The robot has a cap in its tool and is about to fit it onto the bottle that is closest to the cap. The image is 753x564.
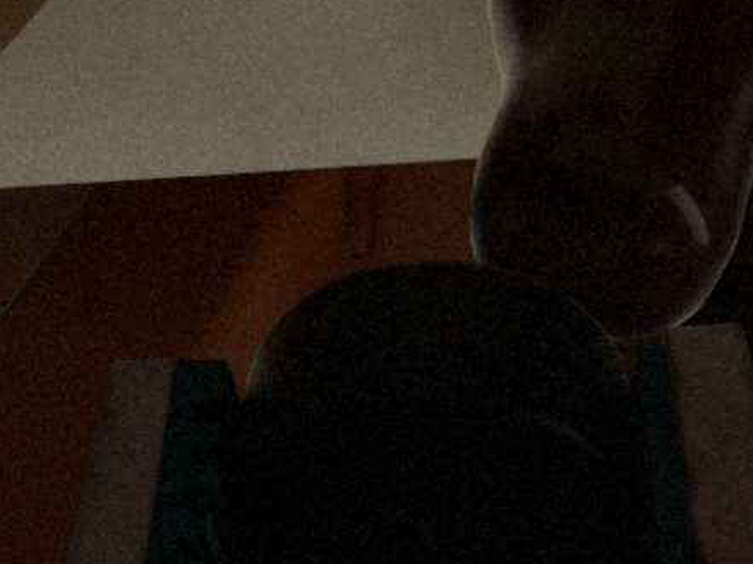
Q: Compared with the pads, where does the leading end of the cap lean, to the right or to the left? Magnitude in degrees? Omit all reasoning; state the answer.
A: 2° right
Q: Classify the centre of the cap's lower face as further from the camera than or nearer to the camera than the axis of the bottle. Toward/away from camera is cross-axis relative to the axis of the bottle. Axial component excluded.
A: nearer
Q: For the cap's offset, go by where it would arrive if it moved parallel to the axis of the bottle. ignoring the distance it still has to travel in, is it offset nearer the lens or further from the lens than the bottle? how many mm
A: nearer the lens, 4 mm
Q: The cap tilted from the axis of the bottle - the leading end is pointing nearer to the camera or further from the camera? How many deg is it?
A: 3° further
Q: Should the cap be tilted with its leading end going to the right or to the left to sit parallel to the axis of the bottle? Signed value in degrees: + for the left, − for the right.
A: -13
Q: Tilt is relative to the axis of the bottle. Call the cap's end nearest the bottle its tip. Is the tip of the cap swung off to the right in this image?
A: No.
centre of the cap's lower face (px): (439,400)
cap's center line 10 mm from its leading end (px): (435,492)
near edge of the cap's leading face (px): (481,258)
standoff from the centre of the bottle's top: 27 mm
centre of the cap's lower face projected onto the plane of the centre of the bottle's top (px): (515,203)
